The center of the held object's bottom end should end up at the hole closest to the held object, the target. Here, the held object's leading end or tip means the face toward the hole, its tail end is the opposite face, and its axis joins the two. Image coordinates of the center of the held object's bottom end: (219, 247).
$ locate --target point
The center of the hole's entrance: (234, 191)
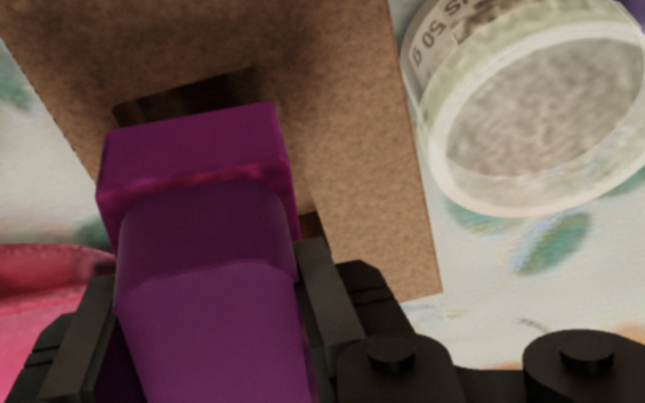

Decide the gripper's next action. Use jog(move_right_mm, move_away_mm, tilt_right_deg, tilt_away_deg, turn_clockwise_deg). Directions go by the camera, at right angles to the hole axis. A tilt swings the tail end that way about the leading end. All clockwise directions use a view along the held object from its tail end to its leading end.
jog(4.1, 2.3, -1, 10, -8)
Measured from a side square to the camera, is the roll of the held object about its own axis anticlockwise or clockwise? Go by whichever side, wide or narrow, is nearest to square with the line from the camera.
Anticlockwise
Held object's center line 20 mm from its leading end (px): (225, 319)
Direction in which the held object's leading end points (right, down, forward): [-0.12, -0.51, 0.85]
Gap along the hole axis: 17.6 mm
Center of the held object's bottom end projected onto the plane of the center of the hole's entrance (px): (215, 185)
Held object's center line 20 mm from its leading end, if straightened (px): (225, 332)
